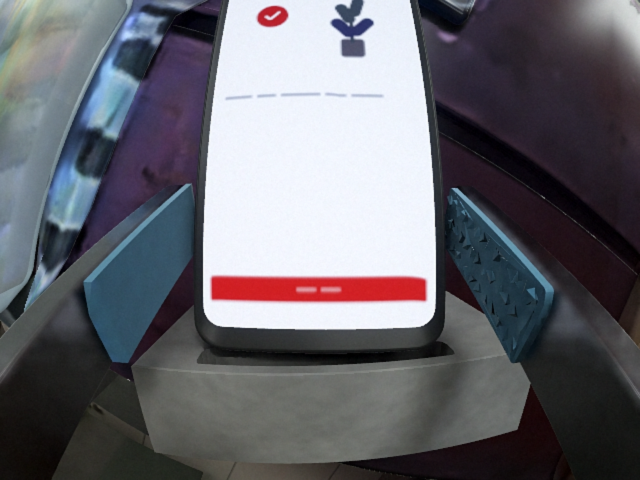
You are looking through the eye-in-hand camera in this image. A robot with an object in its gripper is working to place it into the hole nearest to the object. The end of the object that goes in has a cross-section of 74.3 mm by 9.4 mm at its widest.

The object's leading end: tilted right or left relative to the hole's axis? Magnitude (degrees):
0 deg
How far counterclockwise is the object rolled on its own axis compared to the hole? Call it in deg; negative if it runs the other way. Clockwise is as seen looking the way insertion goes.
-4
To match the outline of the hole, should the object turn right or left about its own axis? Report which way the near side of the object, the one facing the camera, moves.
right
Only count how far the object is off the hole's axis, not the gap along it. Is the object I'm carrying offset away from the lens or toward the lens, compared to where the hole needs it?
It's offset away from the lens.
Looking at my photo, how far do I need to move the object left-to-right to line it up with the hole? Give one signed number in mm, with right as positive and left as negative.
+3 mm
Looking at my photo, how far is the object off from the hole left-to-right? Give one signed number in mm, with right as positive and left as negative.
-3 mm
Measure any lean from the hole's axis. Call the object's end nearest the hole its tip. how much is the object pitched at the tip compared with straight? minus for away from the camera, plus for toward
+10°
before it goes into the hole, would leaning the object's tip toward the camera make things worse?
yes
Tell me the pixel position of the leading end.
[318, 350]
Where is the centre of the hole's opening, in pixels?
[328, 356]
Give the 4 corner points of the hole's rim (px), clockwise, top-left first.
[204, 347], [442, 340], [456, 354], [194, 363]
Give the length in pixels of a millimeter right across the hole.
3.4
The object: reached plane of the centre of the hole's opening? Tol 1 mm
yes
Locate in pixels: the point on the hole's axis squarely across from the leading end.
[328, 353]
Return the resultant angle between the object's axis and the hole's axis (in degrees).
10 deg
